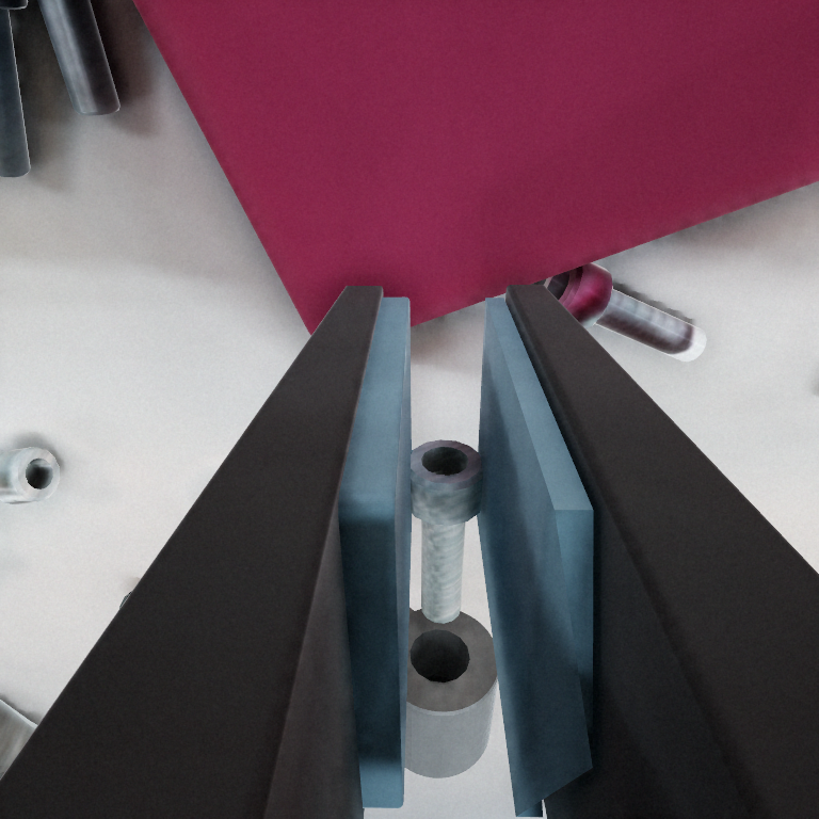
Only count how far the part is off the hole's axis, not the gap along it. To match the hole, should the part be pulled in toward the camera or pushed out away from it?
Pulled in
